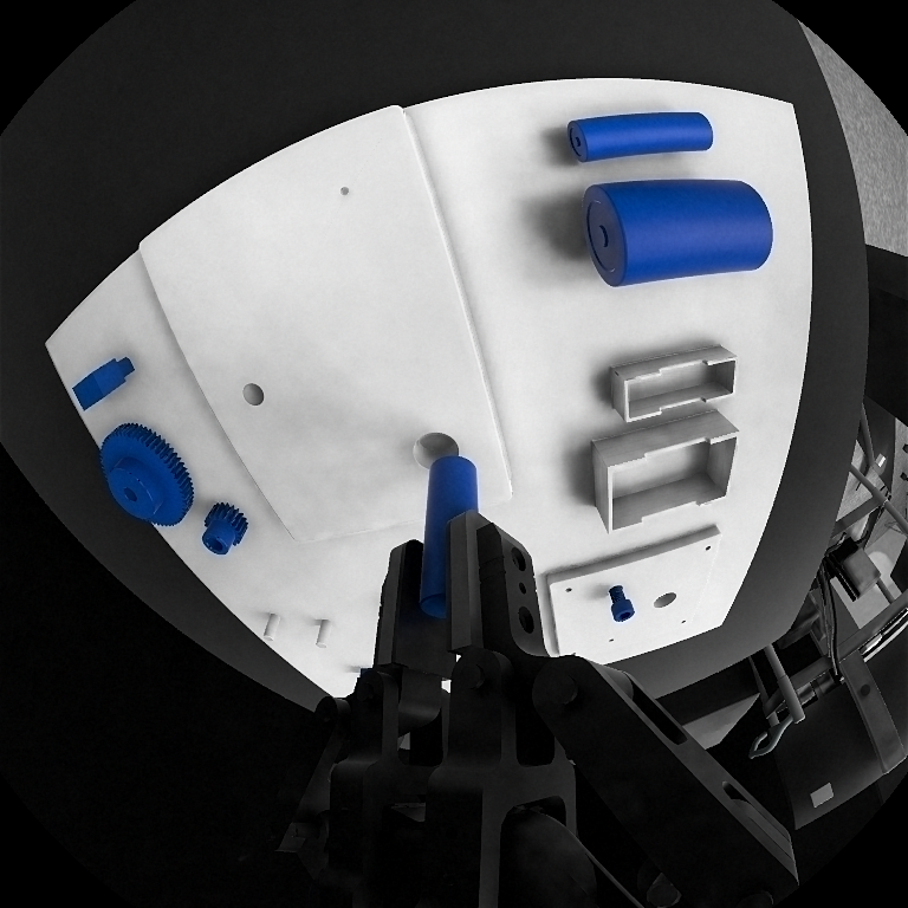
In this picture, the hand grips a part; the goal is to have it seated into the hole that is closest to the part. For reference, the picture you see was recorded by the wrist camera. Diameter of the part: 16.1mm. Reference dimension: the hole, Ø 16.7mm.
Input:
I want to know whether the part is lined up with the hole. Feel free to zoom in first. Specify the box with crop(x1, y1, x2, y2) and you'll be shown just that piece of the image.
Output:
crop(390, 390, 530, 530)
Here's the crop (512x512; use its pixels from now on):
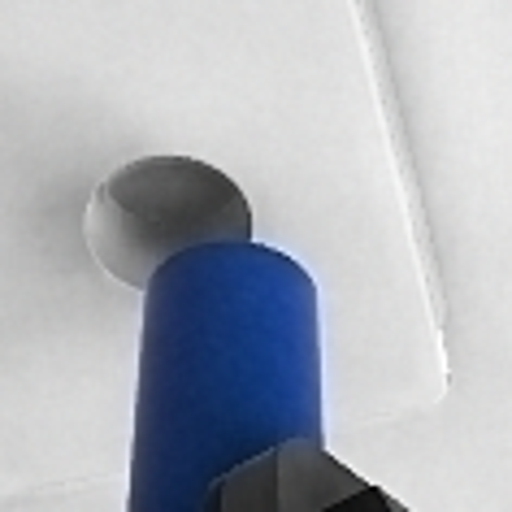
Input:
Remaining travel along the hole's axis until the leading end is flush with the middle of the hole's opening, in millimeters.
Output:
15 mm
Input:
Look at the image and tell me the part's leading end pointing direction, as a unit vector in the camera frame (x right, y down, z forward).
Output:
[0.01, -0.68, 0.73]
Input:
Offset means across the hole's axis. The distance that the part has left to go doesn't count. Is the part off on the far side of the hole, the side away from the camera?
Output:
No
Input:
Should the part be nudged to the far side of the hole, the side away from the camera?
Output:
Yes
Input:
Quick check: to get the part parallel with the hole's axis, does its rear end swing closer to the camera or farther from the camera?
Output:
closer
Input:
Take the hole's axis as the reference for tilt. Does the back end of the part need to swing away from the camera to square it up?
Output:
No
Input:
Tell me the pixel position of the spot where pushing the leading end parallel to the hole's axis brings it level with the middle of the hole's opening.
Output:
(229, 211)
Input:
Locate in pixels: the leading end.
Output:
(231, 300)
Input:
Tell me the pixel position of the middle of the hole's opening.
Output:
(168, 228)
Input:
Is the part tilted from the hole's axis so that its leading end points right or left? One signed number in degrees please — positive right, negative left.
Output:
1.2
